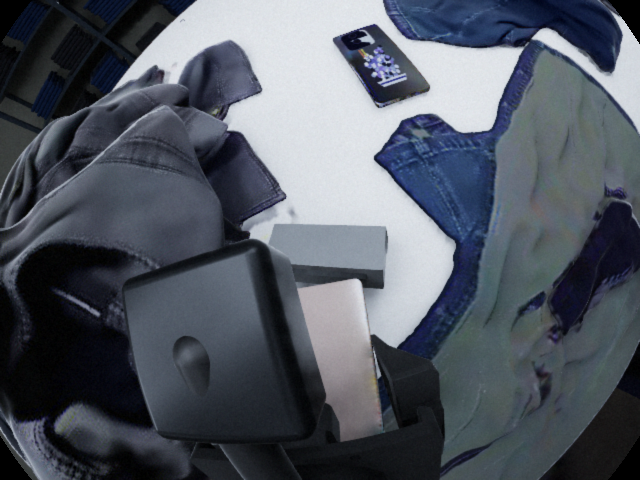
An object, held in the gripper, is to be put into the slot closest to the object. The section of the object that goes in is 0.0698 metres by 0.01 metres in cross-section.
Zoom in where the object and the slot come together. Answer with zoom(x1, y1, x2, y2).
zoom(250, 250, 440, 440)
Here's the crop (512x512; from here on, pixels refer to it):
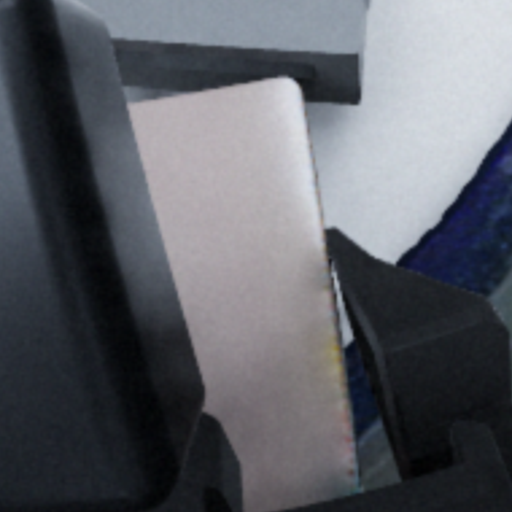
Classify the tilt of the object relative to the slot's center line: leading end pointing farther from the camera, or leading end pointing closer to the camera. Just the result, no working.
Farther
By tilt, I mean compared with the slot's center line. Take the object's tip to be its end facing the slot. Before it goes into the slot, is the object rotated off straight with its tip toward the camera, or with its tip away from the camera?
It's rotated with its tip away from the camera.
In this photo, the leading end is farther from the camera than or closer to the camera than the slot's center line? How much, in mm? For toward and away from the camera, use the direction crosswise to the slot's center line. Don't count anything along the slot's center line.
Hard to tell from this view: somewhere between 10.0 mm closer and 0.0 mm. A closer look or another angle would help.
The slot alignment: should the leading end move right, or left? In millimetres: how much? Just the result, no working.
Right, 2.4 mm
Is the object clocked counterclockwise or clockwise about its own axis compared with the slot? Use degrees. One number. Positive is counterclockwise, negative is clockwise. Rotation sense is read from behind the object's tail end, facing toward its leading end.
0
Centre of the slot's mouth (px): [199, 63]
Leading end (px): [184, 98]
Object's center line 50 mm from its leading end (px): [200, 265]
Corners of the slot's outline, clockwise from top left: [85, 46], [314, 63], [317, 78], [98, 61]
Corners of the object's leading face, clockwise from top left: [75, 109], [291, 72], [294, 85], [86, 120]
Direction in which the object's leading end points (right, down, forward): [-0.09, -0.83, 0.55]
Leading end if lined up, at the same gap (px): [191, 101]
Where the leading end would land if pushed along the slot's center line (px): [191, 60]
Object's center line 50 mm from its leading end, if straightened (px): [151, 264]
